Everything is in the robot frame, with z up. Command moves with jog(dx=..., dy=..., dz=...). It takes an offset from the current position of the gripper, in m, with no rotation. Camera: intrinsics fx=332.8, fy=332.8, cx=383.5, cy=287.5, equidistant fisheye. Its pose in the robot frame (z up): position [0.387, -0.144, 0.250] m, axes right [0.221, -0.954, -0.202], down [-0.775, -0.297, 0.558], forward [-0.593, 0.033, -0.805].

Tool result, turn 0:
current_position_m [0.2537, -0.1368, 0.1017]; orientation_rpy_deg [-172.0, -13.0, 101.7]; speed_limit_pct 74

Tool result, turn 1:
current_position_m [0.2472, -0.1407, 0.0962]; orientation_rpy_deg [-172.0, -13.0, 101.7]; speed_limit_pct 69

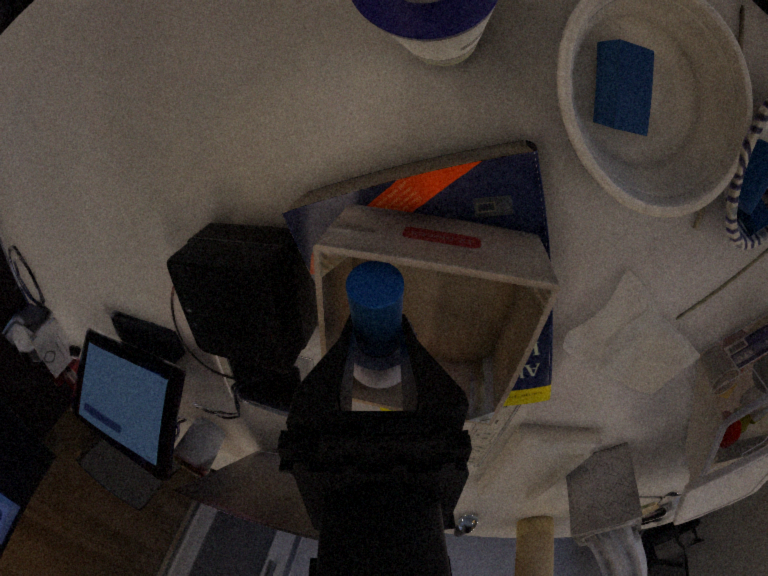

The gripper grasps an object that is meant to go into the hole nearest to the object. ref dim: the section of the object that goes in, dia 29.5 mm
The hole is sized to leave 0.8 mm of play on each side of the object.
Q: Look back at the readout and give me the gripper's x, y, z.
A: [0.2472, -0.1407, 0.0962]
